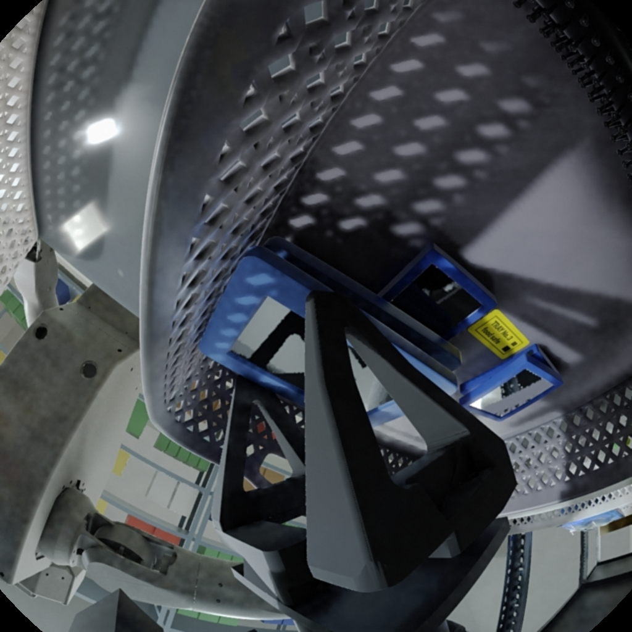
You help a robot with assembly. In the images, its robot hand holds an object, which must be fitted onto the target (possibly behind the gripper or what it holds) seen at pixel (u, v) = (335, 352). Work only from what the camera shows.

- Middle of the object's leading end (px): (324, 360)
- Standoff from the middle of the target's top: 9.3 mm
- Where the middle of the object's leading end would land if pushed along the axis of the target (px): (328, 345)
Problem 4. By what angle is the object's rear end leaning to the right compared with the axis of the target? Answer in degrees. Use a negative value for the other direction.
1
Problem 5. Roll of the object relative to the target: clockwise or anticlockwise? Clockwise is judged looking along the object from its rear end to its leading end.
Clockwise
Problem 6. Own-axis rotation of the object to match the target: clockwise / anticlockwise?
Anticlockwise
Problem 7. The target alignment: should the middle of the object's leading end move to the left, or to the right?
Right
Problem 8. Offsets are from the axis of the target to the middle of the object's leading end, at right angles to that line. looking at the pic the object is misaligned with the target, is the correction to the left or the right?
to the right
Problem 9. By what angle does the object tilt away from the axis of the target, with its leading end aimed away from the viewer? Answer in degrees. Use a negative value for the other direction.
0
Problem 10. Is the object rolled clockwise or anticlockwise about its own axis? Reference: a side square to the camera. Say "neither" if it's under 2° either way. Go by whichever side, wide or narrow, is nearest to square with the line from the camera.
Clockwise
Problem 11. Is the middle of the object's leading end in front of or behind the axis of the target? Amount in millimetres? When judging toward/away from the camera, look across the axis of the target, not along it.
3.8 mm in front
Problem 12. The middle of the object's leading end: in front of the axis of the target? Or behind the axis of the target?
In front
